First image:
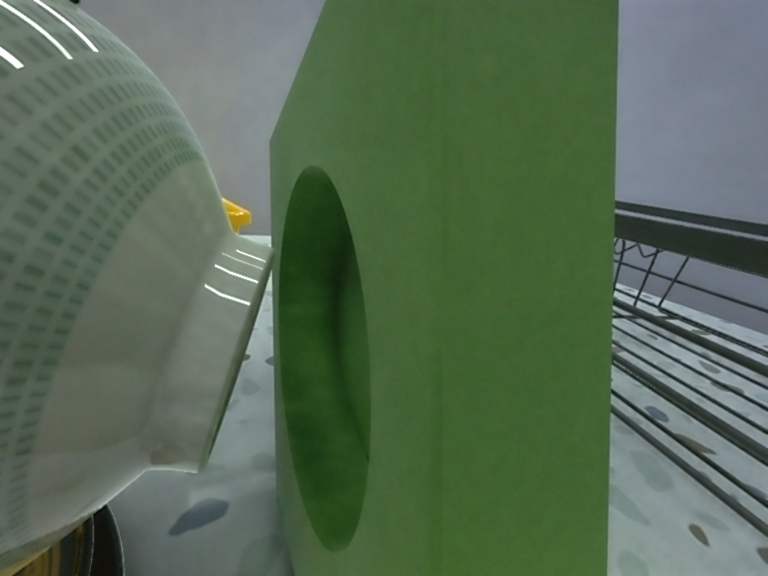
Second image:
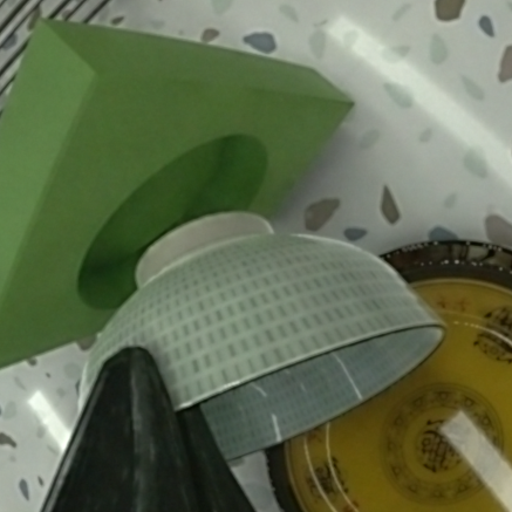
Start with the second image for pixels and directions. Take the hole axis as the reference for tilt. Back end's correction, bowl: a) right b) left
a
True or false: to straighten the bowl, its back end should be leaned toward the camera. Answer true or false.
false
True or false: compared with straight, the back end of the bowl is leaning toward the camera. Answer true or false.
true
